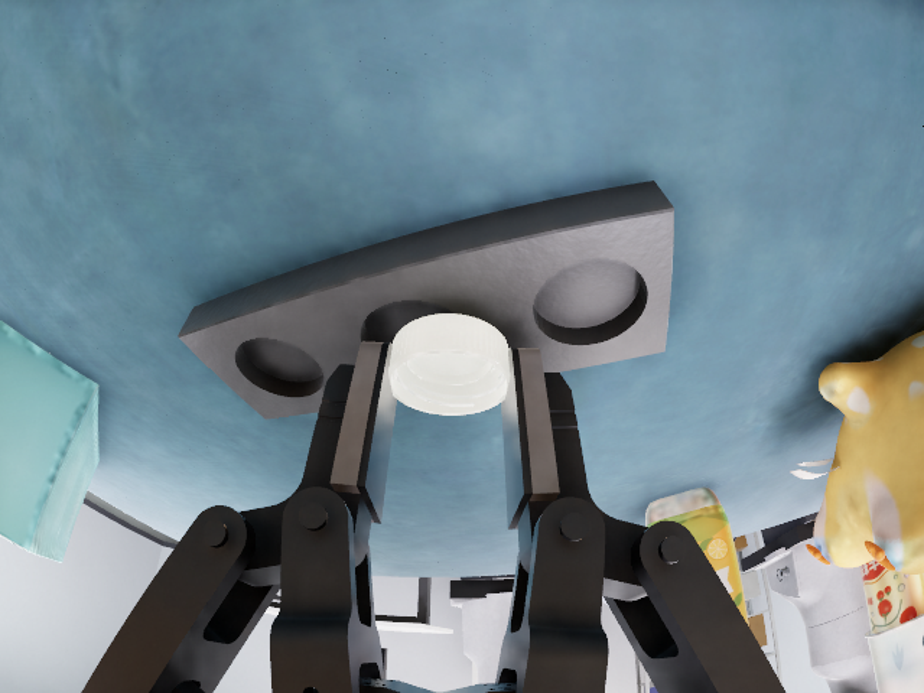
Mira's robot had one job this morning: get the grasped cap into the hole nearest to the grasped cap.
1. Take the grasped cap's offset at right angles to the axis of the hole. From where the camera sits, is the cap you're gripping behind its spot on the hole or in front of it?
In front

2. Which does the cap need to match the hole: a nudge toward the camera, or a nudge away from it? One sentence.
It needs a nudge away from the camera.

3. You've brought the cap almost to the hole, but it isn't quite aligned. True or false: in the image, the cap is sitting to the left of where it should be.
False

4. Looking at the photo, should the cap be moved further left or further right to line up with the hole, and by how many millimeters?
Further left, 9 mm

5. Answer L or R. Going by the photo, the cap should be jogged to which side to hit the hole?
L

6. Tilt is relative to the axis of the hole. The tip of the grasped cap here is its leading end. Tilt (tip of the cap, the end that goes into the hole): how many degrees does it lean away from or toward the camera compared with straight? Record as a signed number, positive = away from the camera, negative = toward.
-4°

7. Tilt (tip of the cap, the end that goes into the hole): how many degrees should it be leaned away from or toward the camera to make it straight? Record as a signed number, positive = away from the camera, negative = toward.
4°

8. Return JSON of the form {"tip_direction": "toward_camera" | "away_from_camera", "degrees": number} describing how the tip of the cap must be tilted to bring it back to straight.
{"tip_direction": "away_from_camera", "degrees": 4}
